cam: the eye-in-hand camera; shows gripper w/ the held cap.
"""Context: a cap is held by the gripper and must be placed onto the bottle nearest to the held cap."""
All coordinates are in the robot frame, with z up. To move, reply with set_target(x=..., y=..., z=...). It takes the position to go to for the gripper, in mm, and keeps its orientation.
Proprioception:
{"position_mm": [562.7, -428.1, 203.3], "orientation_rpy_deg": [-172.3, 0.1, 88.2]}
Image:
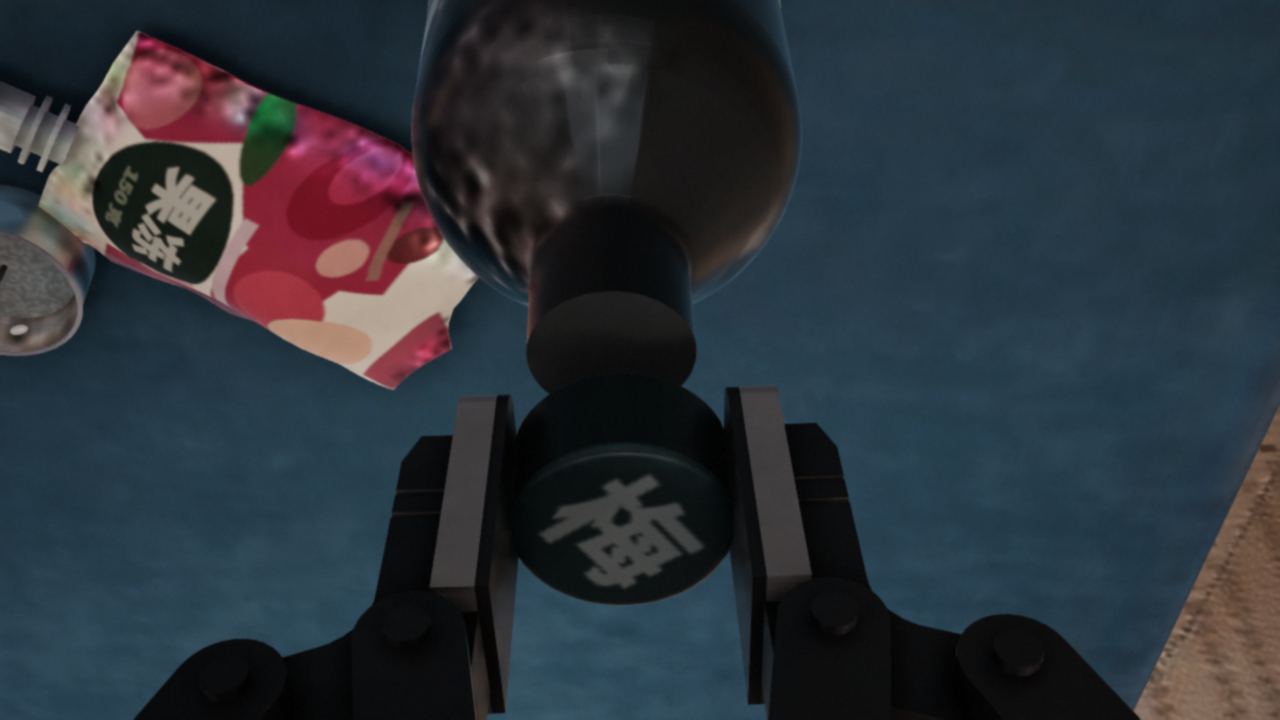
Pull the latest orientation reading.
[-172.3, 0.1, 88.2]
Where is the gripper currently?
[562.7, -428.1, 203.3]
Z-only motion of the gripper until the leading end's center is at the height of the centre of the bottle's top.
set_target(x=562.7, y=-428.1, z=190.9)
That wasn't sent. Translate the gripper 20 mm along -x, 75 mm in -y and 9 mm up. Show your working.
Now at [562.7, -428.1, 203.3]
Move by [-20.0, -75.0, 9.0]
x: 562.7 - 20.0 = 542.7
y: -428.1 - 75.0 = -503.1
z: 203.3 + 9.0 = 212.3
Answer: set_target(x=542.7, y=-503.1, z=212.3)
